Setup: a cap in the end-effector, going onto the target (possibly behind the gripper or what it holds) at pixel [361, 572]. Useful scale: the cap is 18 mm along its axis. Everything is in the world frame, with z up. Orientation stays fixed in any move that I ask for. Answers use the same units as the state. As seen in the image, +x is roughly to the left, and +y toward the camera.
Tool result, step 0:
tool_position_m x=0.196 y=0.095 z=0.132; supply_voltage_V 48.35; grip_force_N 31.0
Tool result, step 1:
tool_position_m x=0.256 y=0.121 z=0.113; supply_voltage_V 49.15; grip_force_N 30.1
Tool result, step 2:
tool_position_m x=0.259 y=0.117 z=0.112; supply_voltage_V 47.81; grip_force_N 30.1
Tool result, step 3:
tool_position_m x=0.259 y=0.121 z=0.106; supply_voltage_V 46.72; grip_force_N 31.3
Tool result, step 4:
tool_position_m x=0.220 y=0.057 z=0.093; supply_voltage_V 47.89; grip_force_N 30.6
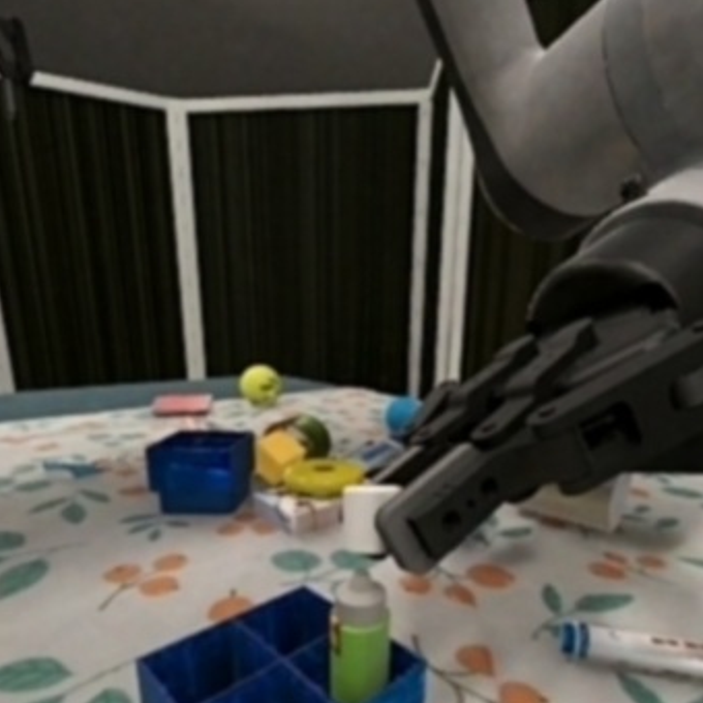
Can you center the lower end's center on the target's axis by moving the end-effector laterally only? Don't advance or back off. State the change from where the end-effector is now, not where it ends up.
x=0.003 y=0.005 z=0.000
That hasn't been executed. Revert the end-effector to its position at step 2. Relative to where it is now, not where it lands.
x=0.039 y=0.060 z=0.019
